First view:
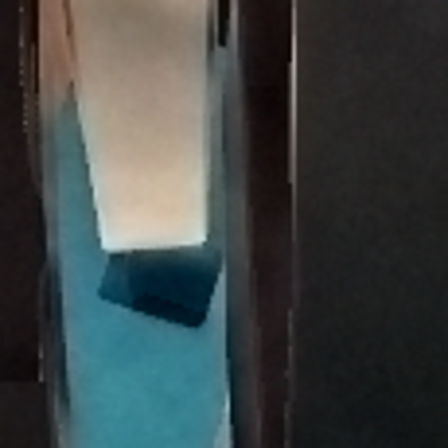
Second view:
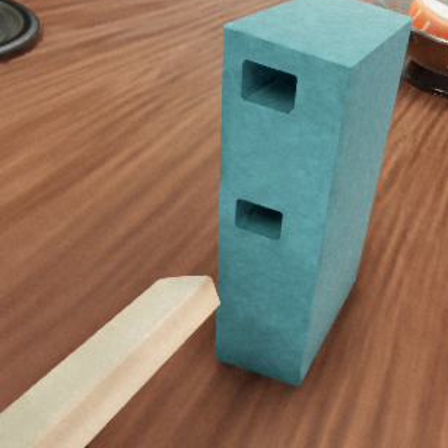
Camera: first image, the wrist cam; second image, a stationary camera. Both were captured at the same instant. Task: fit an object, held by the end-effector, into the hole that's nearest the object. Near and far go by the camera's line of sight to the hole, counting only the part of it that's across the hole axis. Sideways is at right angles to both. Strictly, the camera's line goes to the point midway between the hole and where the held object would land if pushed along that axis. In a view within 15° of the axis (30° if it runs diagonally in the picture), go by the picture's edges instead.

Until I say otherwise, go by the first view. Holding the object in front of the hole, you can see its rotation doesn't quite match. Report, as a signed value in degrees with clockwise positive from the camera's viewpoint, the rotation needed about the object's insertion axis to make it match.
+20 degrees
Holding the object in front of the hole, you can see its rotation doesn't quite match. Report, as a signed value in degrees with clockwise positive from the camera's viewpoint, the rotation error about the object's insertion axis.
-20 degrees
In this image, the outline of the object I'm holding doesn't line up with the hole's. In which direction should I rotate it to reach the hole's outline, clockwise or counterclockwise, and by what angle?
Clockwise, 20°.
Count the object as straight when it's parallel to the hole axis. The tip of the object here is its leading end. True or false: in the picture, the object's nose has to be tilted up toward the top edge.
False
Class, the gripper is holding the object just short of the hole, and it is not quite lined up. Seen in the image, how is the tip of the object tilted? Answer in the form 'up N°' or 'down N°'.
up 4°
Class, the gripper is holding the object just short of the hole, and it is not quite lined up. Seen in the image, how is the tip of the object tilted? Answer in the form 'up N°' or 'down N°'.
up 4°
